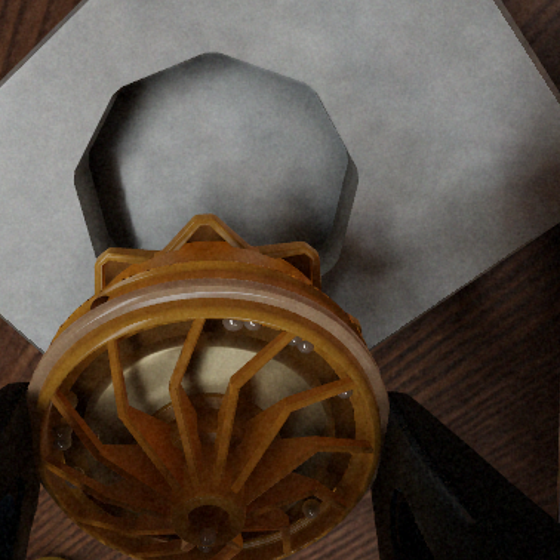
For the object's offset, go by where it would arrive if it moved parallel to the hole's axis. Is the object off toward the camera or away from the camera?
away from the camera
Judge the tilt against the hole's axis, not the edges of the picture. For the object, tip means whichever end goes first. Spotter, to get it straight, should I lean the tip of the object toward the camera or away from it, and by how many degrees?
Away from the camera, 3°
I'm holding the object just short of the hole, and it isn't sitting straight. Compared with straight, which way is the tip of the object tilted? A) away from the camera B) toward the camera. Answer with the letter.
B
